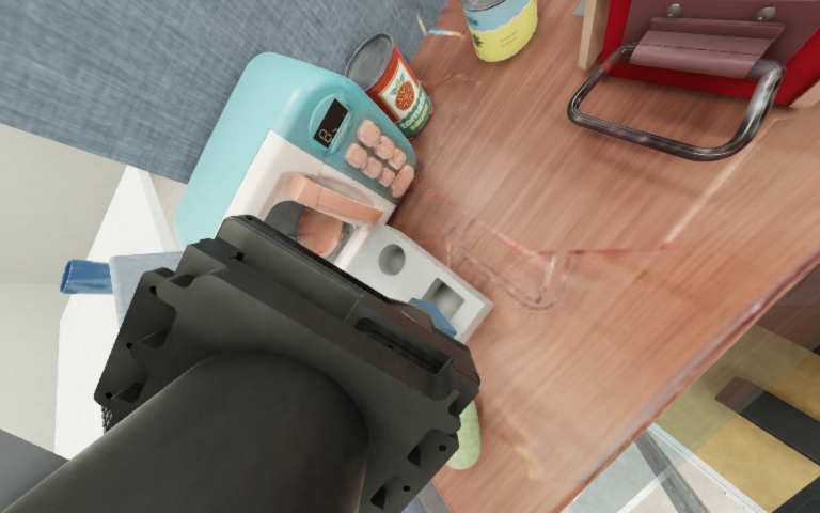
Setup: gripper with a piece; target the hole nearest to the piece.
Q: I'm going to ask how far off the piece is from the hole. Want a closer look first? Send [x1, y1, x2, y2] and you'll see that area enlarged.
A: [350, 240, 530, 420]
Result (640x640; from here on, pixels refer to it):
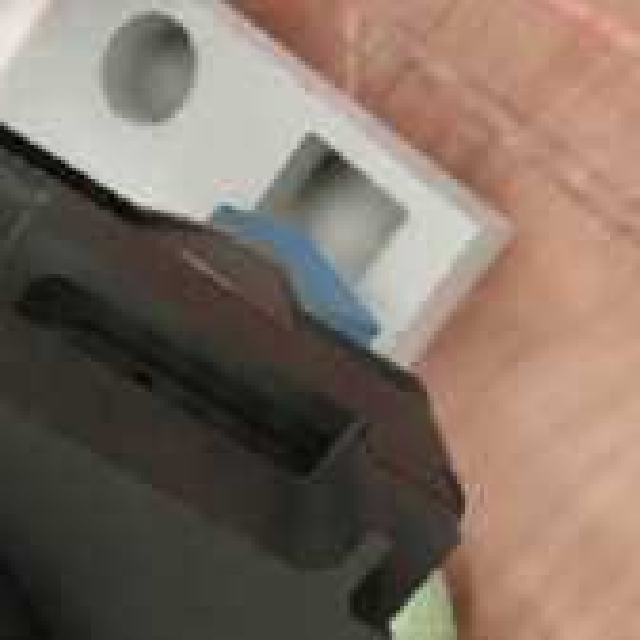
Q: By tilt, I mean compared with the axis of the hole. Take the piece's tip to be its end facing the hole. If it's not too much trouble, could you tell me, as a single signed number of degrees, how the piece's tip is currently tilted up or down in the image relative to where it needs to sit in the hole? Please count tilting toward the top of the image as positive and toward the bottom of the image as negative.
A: -11°
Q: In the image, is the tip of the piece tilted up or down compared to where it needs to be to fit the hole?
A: down
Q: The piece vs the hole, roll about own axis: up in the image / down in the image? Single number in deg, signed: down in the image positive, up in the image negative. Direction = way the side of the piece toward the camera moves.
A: 5
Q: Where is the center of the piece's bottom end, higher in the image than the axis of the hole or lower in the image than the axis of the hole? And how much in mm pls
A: lower, 22.2 mm
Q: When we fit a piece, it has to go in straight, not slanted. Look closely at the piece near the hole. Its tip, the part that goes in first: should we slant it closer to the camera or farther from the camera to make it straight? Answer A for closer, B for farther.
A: B
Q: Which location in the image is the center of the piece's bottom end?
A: (297,324)
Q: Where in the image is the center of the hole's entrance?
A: (320,221)
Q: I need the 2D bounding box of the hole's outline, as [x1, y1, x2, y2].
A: [237, 128, 411, 319]
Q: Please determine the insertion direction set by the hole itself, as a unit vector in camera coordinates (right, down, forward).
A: [0.49, 0.17, 0.86]
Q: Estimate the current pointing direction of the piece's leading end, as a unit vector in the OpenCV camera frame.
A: [0.62, 0.31, 0.72]
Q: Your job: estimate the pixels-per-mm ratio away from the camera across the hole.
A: 3.9
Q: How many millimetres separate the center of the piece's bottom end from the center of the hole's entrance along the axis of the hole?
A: 13.0 mm
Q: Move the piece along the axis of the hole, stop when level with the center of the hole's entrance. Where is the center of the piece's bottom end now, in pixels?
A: (319,319)
